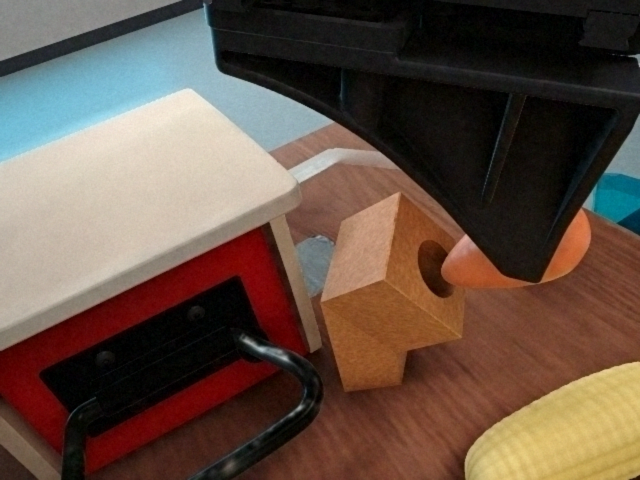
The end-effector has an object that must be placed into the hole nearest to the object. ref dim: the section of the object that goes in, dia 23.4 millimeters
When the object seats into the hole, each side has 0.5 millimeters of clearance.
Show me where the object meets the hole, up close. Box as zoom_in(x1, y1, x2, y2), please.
zoom_in(370, 120, 630, 380)
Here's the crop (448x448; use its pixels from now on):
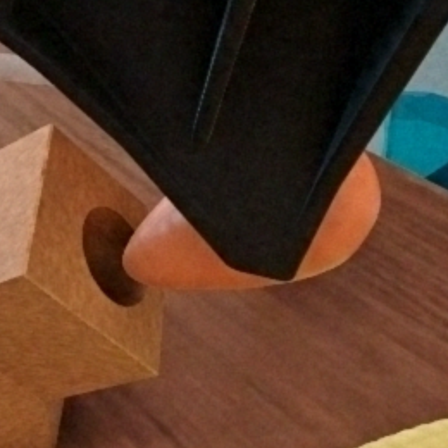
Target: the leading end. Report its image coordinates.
[128, 267]
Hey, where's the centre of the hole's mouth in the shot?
[116, 255]
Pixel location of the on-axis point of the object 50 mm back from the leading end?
[327, 184]
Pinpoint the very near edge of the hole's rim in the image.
[87, 265]
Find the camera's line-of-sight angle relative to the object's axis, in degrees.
55 degrees
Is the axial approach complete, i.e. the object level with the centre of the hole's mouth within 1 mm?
Yes
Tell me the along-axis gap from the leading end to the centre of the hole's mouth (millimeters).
0.8 mm
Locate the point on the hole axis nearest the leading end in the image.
[118, 254]
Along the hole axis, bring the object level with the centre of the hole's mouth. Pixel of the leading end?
[125, 268]
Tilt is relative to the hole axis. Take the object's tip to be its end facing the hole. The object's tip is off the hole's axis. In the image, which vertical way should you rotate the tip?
Up
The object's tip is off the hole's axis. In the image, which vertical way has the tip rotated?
Down
